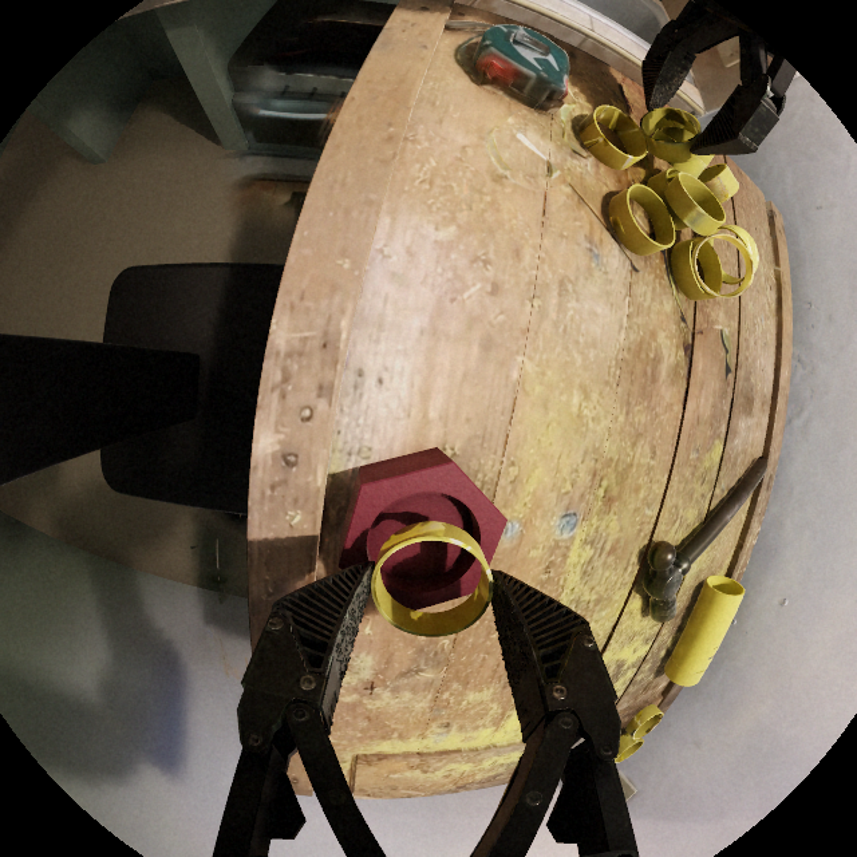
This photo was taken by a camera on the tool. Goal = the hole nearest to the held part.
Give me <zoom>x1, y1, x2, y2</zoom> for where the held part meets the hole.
<zoom>300, 450, 540, 690</zoom>
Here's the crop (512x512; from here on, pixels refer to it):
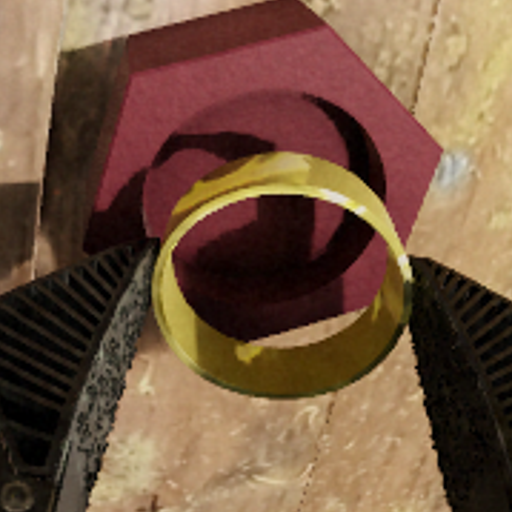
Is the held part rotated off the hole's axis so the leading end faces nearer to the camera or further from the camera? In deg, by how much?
Further, 8.7 degrees
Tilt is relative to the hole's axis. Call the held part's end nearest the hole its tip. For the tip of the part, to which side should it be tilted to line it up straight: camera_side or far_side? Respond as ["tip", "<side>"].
["tip", "camera_side"]
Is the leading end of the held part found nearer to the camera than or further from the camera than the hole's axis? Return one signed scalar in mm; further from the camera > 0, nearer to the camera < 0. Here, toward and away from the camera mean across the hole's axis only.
8
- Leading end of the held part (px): (279,258)
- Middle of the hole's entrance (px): (267,204)
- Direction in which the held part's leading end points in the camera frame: [-0.02, -0.05, 1.00]
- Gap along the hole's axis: 10 mm
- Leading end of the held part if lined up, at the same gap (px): (276,224)
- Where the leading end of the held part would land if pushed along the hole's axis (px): (271,236)
